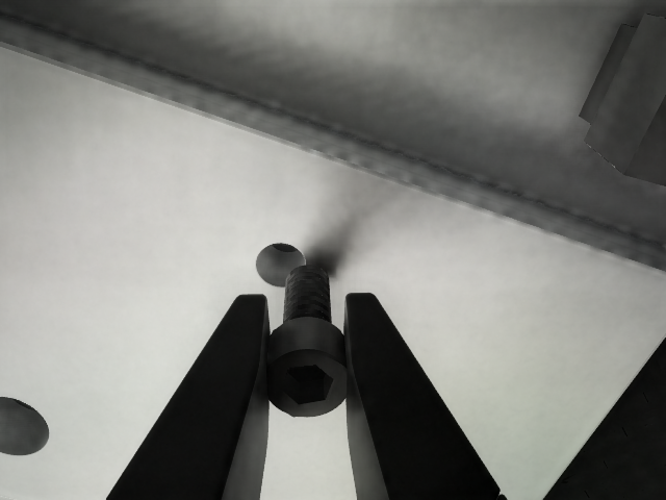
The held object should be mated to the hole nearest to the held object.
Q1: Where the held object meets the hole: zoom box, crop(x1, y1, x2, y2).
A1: crop(210, 200, 440, 430)
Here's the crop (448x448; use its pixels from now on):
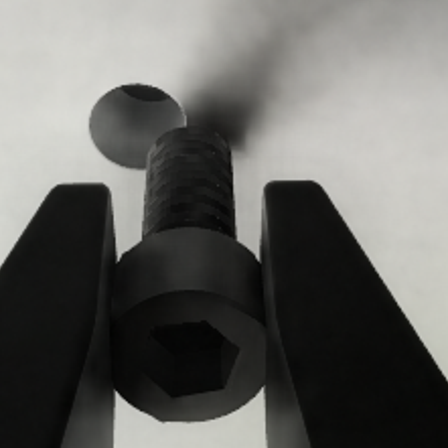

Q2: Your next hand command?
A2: Tilt the held object's rear end 3° left, pivoting on its leading end. Move the held object 5.2 mm left and 1.2 mm closer to the camera. Then guide it straight in.

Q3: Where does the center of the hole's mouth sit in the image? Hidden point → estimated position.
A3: x=138, y=127

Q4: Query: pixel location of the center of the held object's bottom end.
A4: x=189, y=159

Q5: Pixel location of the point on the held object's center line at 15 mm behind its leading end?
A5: x=189, y=252

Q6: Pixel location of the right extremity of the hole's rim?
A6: x=185, y=135

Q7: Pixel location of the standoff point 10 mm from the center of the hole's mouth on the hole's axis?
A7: x=127, y=183

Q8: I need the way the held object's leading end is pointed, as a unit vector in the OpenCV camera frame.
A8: [-0.04, -0.46, 0.89]

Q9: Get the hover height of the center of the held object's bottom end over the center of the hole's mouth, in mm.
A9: 2.4

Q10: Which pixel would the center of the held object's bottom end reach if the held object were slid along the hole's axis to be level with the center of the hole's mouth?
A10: x=191, y=146

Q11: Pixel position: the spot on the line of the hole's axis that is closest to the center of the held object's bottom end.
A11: x=135, y=140
